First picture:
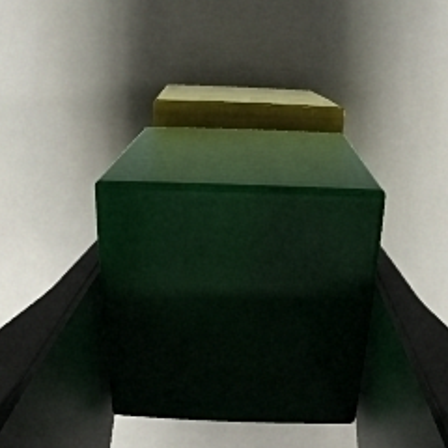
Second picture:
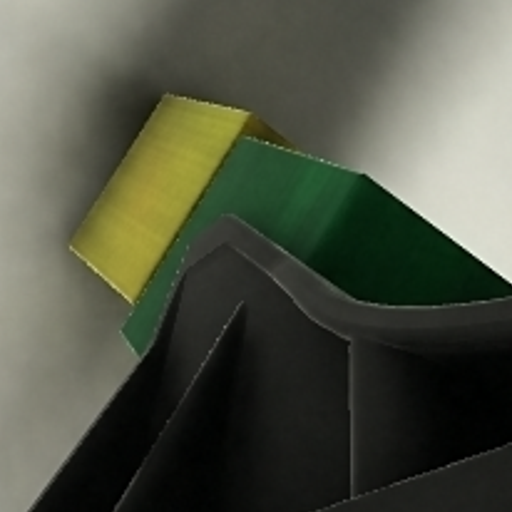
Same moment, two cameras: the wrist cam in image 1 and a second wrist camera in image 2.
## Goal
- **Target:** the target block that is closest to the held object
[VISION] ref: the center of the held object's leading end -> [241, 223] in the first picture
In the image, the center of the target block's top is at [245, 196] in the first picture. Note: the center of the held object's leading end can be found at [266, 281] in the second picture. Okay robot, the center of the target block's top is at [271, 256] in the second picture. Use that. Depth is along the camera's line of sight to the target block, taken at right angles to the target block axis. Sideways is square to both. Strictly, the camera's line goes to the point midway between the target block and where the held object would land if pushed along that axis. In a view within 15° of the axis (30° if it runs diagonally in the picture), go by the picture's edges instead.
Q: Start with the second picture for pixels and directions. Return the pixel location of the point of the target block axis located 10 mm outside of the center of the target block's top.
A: [293, 267]
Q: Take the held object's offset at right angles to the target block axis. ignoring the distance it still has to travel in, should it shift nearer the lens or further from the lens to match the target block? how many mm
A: further from the lens, 1.4 mm
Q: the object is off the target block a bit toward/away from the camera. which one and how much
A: toward, 1.4 mm
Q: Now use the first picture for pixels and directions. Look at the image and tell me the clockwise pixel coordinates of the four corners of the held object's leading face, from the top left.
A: [144, 126], [344, 132], [329, 310], [149, 304]
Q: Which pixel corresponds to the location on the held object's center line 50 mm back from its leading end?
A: [236, 318]
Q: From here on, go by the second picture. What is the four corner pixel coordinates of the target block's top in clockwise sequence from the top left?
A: [251, 109], [386, 216], [288, 384], [130, 304]
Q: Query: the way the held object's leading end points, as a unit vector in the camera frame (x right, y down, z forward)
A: [-0.47, -0.22, 0.85]
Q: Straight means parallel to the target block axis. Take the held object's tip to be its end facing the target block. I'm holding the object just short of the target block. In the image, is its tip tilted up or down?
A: Up
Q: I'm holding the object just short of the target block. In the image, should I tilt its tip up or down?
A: Down
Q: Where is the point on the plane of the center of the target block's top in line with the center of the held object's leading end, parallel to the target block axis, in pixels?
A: [255, 275]
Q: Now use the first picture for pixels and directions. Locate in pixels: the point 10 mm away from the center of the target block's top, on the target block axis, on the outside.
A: [248, 207]
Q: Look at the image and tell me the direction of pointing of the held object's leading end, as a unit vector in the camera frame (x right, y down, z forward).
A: [0.01, -0.34, 0.94]
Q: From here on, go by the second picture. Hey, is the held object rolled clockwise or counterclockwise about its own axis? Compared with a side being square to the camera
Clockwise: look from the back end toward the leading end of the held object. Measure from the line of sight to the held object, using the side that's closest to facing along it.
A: Counterclockwise
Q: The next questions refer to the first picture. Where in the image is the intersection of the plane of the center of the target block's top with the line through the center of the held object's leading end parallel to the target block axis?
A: [240, 217]
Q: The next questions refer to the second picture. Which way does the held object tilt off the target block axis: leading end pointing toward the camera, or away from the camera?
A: Away
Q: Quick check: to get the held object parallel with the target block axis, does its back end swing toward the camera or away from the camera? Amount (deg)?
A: Away, 4 degrees
